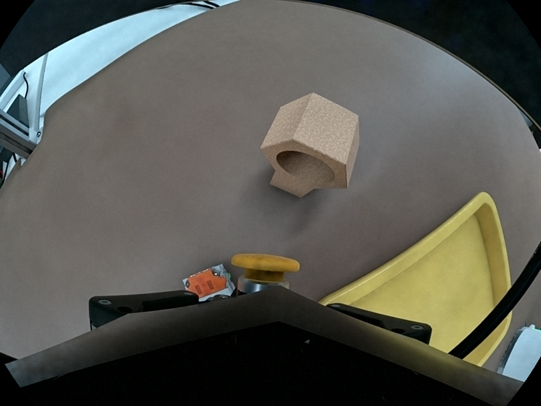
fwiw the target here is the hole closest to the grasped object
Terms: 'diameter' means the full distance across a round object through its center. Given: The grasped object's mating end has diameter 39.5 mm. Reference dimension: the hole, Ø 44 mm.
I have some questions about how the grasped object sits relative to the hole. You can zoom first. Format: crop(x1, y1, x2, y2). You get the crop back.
crop(200, 80, 430, 310)
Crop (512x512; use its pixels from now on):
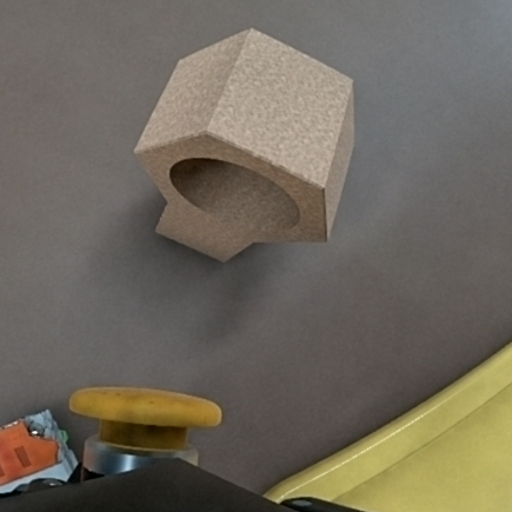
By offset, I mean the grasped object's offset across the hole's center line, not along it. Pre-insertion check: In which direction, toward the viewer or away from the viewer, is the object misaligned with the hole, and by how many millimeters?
Toward the viewer, 13.7 mm
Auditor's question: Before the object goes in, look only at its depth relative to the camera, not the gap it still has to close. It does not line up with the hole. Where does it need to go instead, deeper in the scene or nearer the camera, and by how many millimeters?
Deeper in the scene, 13.7 mm
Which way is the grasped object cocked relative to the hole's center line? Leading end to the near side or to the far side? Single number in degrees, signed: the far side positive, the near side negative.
-1
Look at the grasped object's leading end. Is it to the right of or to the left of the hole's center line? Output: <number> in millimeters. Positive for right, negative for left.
-2.6
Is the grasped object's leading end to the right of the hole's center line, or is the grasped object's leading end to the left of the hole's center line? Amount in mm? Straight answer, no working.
Left, 2.6 mm
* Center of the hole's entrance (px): (233, 197)
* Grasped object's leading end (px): (147, 388)
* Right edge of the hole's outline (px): (297, 223)
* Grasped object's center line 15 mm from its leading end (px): (141, 445)
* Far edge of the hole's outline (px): (224, 221)
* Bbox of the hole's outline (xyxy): [169, 157, 300, 231]
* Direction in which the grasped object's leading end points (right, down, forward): [0.09, -0.97, 0.22]
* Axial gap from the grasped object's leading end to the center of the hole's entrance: 64.6 mm
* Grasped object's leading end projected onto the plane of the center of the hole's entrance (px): (232, 176)
